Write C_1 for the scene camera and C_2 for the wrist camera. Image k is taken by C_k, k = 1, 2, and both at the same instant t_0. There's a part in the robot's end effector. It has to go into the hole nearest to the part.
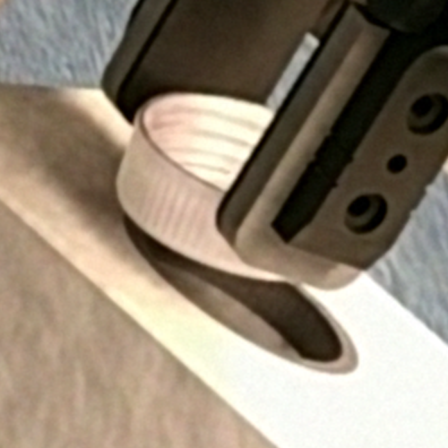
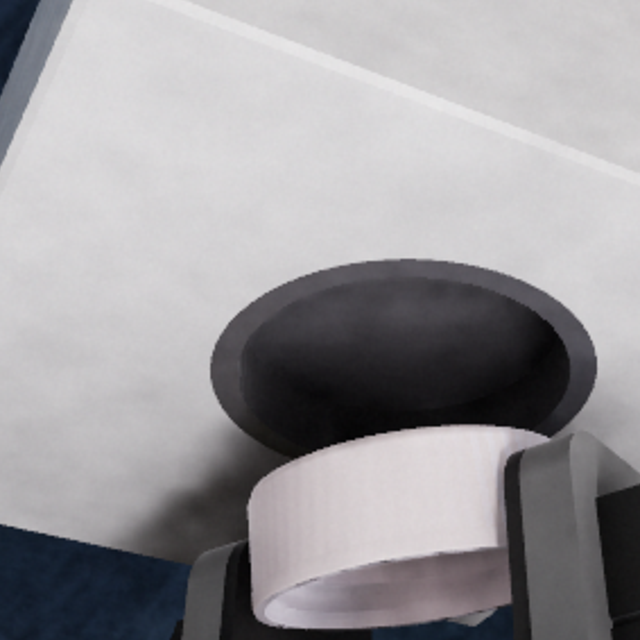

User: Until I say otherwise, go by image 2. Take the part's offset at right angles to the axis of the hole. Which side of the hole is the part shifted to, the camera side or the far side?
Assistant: The far side, 7.0 mm.
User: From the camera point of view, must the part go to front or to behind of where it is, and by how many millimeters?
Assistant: To front, 7.0 mm
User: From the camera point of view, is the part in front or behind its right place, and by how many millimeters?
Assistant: Behind, 7.0 mm
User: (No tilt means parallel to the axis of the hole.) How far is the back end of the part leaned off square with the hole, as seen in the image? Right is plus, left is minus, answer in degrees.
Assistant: 7°
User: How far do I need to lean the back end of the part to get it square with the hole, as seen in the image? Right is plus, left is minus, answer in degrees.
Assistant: -7°
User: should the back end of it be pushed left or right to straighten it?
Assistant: left
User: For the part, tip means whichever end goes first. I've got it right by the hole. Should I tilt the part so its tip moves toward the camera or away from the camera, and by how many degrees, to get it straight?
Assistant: Tip away from the camera, 13°
